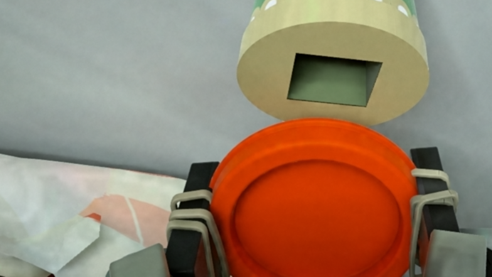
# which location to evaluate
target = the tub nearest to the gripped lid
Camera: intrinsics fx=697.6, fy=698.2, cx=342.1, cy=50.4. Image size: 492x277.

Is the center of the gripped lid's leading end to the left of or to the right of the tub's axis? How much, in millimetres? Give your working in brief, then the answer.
Leading end at (317, 210), tub at (332, 81)
Gap along the axis ≈ 27.0 mm
Pushed straight on, it lands at (320, 112)
Its miss has a component of 11.1 px left
Scale that way ≈ 3.99 px/mm
Offset = 11.1 / 3.99 = 2.8 mm
=> 2.8 mm left

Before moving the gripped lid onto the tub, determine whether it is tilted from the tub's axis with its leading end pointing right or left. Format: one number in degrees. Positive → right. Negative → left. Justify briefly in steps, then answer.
Leading end at (317, 210)
10 mm back along its center line: (316, 239)
If it were straight, that would be at (315, 251)
The difference has a component of 0.3 px right
At about 4.44 px/mm, that's 0.3 / 4.44 = 0.1 mm
Its back end leans asin(0.1 / 10) = 1° that way, so its leading end points left
=> -1

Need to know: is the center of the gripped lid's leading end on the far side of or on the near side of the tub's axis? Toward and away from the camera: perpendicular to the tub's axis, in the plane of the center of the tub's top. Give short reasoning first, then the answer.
Leading end at (317, 210), tub at (332, 81)
Gap along the axis ≈ 27.0 mm
Pushed straight on, it lands at (320, 112)
Its miss has a component of 31.1 px to the far side
Scale that way ≈ 2.15 px/mm
Offset = 31.1 / 2.15 = 14.5 mm
=> far side

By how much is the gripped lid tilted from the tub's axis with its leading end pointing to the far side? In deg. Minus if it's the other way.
27

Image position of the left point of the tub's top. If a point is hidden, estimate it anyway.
(236, 78)

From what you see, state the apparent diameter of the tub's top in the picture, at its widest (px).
192

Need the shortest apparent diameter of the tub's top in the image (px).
107

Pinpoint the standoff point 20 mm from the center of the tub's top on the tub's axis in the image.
(331, 155)
